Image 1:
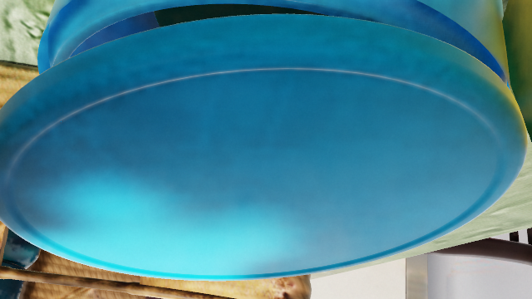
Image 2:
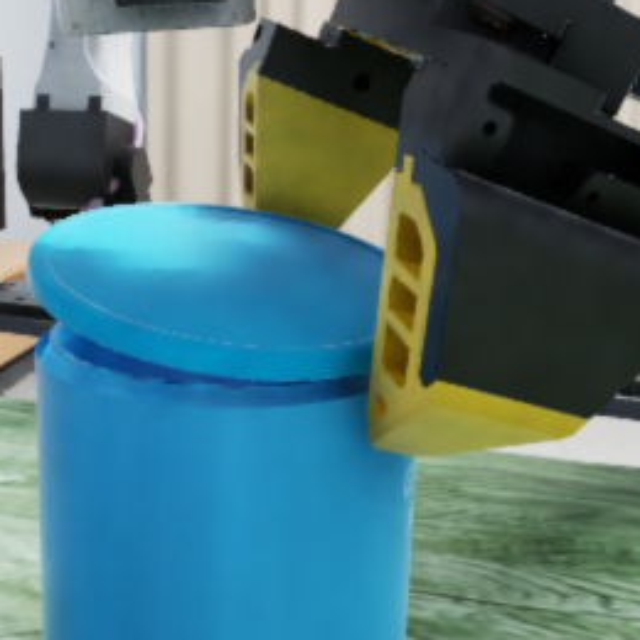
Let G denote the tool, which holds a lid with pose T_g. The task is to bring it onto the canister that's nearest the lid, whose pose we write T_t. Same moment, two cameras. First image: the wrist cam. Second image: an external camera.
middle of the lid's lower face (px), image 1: [258, 188]
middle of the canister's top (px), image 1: [267, 139]
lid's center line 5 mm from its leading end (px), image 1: [259, 211]
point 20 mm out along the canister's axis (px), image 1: [255, 229]
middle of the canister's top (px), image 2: [231, 327]
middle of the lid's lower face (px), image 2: [233, 282]
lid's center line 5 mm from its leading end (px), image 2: [236, 263]
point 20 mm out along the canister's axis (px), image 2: [232, 249]
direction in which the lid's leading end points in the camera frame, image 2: [-0.14, 0.94, 0.32]
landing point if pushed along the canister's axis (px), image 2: [233, 326]
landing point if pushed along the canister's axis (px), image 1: [264, 138]
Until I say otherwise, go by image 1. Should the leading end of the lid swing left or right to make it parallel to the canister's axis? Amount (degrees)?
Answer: 10.4° right
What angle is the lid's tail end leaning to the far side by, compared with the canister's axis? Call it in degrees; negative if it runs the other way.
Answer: -5.2
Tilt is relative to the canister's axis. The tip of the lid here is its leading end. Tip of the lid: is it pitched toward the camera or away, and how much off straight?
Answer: Away, 5.2°
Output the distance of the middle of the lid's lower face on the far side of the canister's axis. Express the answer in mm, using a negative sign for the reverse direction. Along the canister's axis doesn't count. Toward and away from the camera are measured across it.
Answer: -1
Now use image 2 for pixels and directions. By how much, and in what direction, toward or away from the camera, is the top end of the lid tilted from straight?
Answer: 9.6° toward the camera
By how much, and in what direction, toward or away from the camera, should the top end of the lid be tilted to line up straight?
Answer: 9.6° away from the camera
